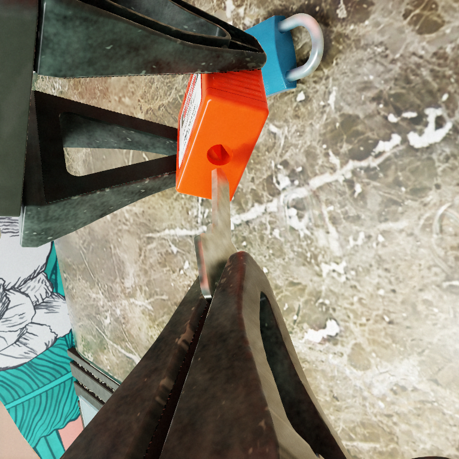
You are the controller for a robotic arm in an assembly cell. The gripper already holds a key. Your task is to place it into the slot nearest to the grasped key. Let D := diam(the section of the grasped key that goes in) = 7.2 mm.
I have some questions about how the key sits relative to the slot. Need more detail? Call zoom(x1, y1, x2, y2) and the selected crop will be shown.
zoom(170, 110, 300, 240)
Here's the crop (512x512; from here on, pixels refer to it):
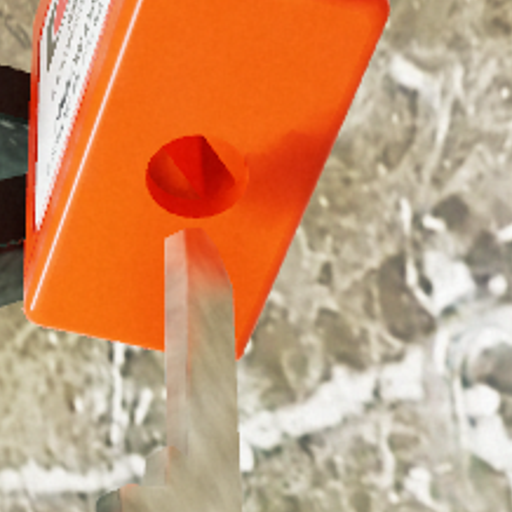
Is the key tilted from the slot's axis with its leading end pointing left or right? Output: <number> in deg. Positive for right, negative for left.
1
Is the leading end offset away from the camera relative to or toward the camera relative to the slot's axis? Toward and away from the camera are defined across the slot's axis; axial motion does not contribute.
Away
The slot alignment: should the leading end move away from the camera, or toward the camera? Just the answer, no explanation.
Toward
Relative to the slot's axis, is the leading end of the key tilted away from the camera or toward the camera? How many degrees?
0°
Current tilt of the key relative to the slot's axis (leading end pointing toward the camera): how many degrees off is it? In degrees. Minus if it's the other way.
0
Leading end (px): [198, 241]
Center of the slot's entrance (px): [197, 177]
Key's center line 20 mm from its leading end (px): [202, 409]
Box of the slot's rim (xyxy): [145, 134, 248, 218]
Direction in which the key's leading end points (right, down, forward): [-0.03, -0.70, 0.72]
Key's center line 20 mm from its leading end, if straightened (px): [208, 411]
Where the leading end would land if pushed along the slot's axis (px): [196, 205]
